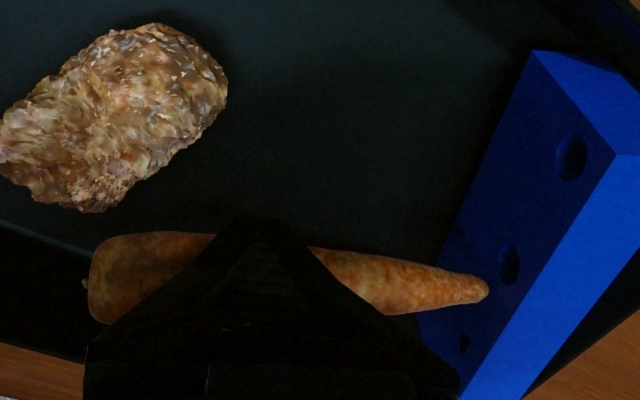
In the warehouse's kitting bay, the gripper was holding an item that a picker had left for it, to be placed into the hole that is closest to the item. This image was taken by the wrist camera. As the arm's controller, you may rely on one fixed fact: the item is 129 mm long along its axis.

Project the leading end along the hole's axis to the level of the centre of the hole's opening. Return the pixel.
[491, 289]

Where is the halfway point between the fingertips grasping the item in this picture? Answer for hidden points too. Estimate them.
[248, 258]

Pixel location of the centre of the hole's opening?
[508, 264]

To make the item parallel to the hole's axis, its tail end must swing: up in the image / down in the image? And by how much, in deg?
1° down

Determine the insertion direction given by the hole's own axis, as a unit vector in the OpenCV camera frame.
[0.98, 0.05, 0.19]

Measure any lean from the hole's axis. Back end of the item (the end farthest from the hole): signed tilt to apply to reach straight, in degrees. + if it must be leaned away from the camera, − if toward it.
6°

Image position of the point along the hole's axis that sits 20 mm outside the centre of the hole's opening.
[450, 262]

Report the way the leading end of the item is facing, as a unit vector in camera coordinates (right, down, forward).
[0.95, 0.07, 0.29]

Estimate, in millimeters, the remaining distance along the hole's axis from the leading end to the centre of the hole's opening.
1.4 mm

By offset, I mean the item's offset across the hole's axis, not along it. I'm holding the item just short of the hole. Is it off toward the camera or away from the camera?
It's off away from the camera.

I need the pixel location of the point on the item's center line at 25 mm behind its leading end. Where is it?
[421, 287]

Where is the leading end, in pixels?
[487, 289]

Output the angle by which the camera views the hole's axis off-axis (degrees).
60

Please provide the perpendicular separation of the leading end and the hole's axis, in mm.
14.0
